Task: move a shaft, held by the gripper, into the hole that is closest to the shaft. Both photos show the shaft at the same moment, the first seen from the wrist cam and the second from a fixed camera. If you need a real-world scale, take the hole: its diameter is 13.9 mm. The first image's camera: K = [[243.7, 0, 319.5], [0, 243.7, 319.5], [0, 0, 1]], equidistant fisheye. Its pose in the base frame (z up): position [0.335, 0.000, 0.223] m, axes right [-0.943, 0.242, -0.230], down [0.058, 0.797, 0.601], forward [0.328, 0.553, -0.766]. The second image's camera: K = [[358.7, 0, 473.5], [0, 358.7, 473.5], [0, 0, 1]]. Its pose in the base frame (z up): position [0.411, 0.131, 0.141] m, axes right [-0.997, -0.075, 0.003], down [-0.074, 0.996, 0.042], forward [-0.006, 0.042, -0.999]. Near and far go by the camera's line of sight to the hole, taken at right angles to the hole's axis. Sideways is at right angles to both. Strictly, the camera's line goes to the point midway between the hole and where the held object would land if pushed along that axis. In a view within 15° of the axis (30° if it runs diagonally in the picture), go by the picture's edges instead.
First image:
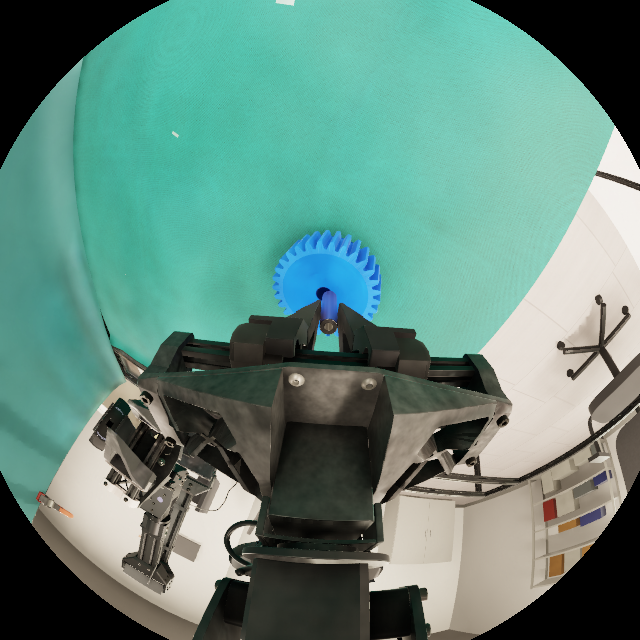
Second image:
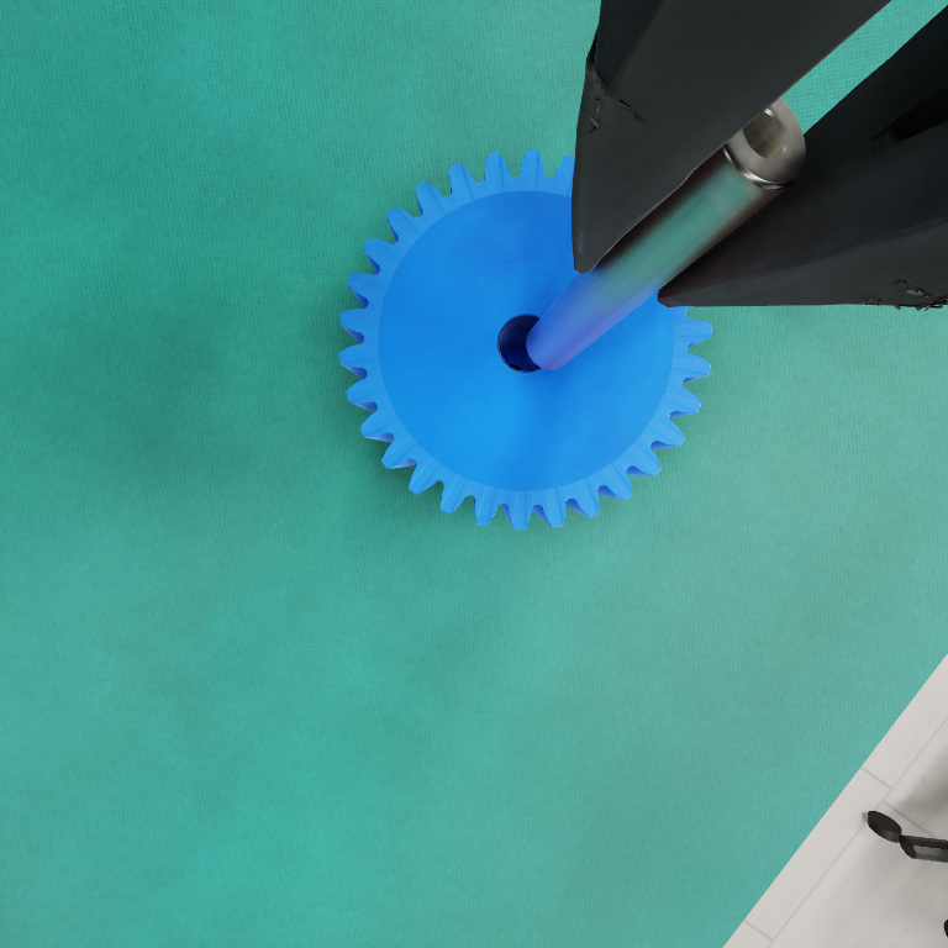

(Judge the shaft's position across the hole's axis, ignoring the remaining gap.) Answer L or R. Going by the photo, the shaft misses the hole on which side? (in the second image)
R

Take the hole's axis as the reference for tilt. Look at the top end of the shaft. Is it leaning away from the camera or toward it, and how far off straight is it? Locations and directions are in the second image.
Away from the camera, 13 degrees

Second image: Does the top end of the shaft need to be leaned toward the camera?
Yes
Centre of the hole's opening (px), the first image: (324, 294)
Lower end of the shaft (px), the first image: (329, 297)
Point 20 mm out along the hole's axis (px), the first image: (318, 307)
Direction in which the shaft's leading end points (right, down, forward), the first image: [0.05, -0.45, 0.89]
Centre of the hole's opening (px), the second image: (526, 343)
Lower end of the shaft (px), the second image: (548, 347)
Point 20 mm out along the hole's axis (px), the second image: (540, 311)
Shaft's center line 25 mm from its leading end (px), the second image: (607, 288)
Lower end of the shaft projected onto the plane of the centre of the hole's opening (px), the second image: (545, 350)
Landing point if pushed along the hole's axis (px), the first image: (330, 295)

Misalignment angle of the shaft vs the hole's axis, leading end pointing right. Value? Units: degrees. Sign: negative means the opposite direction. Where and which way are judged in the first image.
-7

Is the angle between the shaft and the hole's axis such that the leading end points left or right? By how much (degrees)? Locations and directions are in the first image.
7° left
